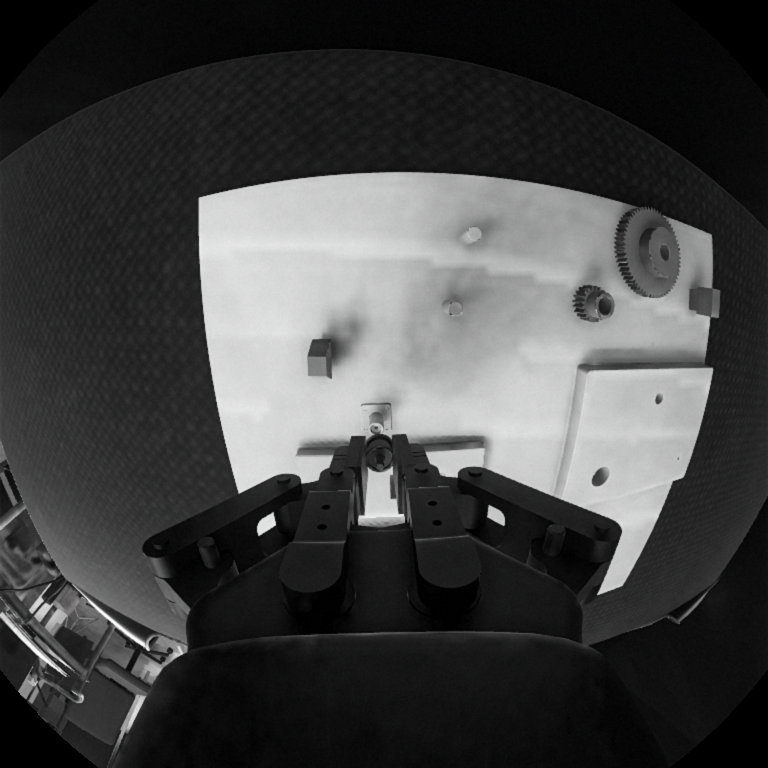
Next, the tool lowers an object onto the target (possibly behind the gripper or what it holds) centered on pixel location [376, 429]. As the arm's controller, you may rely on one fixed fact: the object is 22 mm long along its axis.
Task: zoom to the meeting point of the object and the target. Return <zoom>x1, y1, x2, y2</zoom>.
<zoom>310, 400, 410, 500</zoom>
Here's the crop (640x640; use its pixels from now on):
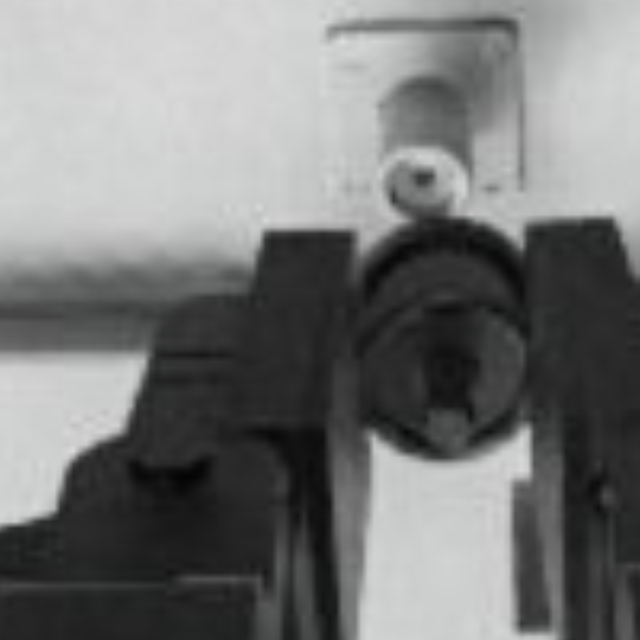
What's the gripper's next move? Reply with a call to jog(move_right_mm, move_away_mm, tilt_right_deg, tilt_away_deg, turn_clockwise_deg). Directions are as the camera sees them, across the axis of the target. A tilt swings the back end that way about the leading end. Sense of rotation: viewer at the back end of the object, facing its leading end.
jog(-1.6, -1.8, 0, 4, 0)
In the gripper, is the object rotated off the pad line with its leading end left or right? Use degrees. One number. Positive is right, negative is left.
0
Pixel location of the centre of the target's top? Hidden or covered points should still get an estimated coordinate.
(423, 187)
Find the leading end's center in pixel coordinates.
(444, 300)
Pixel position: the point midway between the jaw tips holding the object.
(445, 382)
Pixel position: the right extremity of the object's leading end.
(538, 299)
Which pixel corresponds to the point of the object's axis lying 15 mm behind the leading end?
(446, 384)
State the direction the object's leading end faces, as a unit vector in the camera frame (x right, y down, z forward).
[-0.02, -0.22, 0.97]
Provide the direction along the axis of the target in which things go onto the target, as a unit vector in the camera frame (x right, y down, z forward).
[-0.02, -0.30, 0.96]
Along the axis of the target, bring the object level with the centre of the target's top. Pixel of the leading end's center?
(442, 206)
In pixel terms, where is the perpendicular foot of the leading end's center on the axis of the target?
(423, 279)
